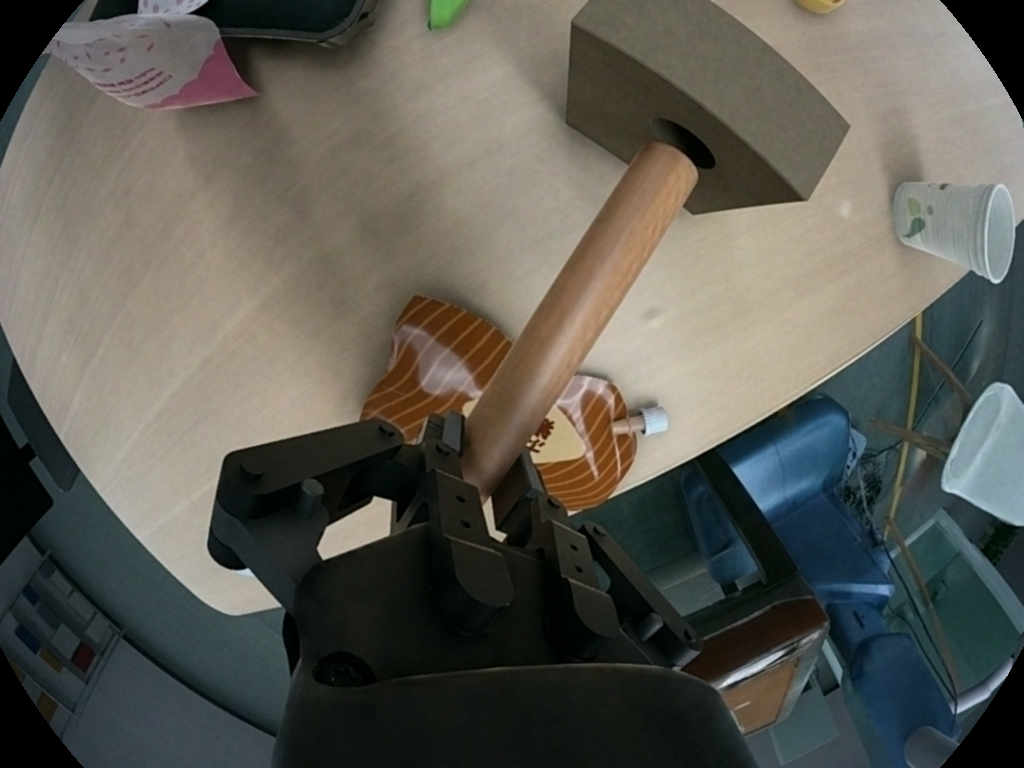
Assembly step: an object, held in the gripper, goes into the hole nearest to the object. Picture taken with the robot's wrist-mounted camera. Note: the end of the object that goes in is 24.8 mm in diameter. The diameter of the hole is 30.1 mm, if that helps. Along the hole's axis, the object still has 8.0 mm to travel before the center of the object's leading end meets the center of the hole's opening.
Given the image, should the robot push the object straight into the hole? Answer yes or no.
No. Tilt the object's back end 3° to the left and 8° away from the viewer, pivoting on its leading end. Then guide it straight in.
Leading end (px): [671, 160]
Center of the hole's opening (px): [681, 143]
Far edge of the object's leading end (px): [664, 170]
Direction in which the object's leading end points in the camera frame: [0.53, -0.82, -0.21]
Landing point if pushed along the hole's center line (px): [682, 145]
